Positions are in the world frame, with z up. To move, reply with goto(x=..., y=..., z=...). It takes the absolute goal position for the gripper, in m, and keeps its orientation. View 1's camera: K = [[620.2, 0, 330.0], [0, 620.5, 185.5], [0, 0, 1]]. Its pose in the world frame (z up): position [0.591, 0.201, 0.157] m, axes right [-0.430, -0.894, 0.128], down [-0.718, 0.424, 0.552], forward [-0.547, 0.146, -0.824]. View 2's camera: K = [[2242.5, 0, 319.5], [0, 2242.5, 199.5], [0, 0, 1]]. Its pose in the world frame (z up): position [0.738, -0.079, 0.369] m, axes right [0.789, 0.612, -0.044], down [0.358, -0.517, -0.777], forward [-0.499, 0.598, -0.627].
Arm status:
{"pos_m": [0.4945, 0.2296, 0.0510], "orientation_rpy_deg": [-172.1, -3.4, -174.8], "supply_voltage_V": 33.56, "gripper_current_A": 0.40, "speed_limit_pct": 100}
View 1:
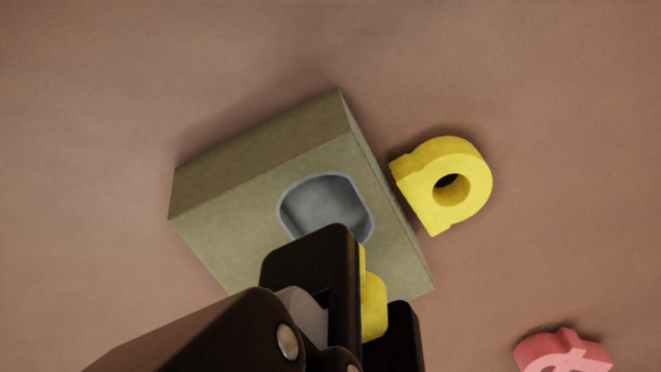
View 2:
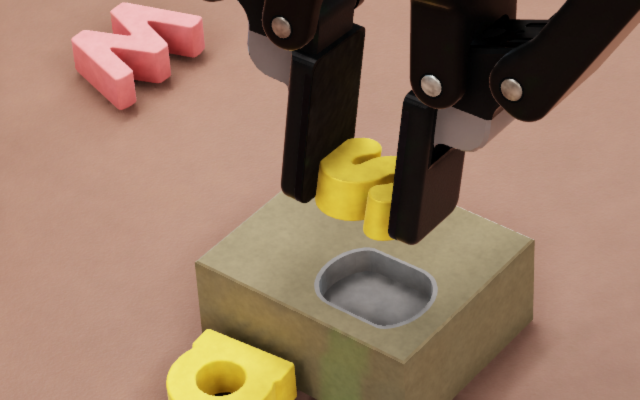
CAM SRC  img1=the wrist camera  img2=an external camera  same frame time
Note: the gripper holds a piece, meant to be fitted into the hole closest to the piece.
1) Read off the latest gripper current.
0.40 A
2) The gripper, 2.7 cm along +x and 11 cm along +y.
goto(x=0.5215, y=0.3396, z=0.0510)
